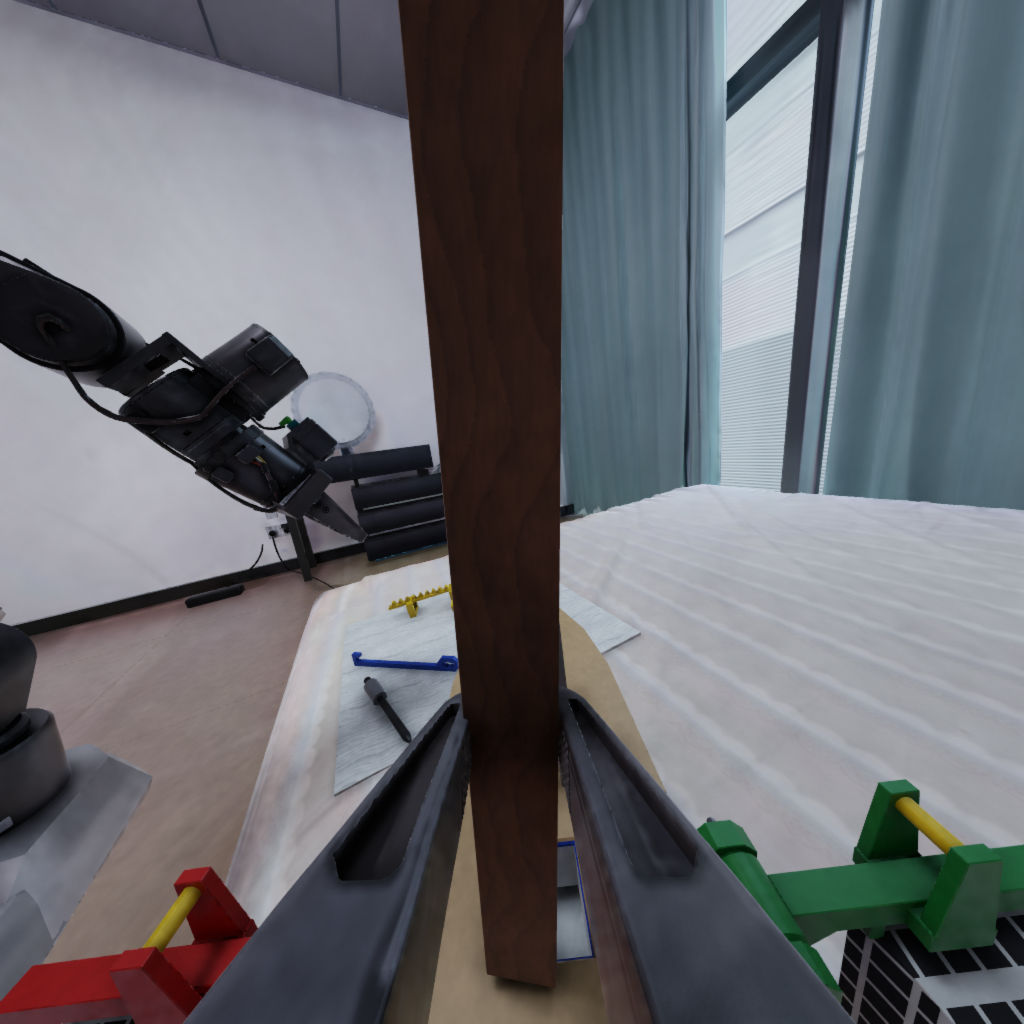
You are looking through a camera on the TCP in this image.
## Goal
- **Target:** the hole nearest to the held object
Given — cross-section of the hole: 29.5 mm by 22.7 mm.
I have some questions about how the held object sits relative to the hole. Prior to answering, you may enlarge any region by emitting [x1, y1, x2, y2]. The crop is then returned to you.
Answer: [410, 704, 730, 1024]
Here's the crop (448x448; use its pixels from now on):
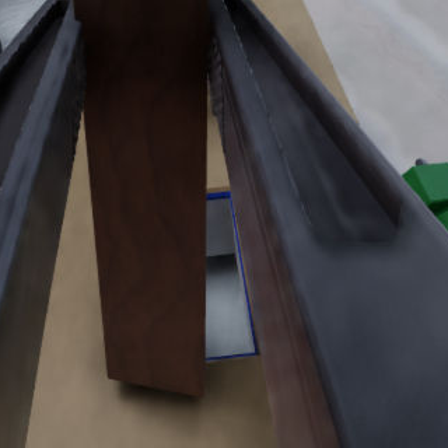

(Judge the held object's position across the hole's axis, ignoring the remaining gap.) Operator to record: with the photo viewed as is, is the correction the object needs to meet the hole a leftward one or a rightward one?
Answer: Rightward

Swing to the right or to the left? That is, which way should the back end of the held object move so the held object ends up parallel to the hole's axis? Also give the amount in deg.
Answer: 5 degrees left

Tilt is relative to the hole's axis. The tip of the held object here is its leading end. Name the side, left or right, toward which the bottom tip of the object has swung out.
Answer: left

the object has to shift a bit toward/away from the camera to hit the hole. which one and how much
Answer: away, 7.8 mm

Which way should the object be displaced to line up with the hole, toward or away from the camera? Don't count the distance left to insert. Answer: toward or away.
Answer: away

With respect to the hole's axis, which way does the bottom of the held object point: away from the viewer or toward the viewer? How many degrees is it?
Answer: 2 degrees away

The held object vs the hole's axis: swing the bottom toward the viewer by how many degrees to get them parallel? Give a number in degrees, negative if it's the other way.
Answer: 2

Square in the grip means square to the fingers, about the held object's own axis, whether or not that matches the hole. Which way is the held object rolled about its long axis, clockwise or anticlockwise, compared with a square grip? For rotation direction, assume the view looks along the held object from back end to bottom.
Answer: clockwise

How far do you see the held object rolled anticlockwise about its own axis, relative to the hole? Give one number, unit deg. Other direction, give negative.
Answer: -8

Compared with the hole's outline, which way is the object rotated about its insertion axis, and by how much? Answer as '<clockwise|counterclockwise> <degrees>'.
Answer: clockwise 8

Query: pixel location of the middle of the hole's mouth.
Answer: [199, 264]

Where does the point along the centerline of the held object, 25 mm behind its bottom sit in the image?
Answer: [157, 249]

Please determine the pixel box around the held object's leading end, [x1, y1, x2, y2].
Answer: [108, 248, 203, 400]

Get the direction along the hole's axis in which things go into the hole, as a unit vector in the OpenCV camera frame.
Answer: [0.13, 0.96, 0.23]

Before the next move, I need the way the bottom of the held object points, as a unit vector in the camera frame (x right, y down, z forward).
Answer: [0.03, 0.97, 0.26]

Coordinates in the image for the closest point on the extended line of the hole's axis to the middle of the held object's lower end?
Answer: [197, 257]

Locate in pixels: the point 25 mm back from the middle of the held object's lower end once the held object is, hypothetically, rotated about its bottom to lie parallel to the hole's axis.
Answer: [146, 246]

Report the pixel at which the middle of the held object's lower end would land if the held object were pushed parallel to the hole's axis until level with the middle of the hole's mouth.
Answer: [161, 324]
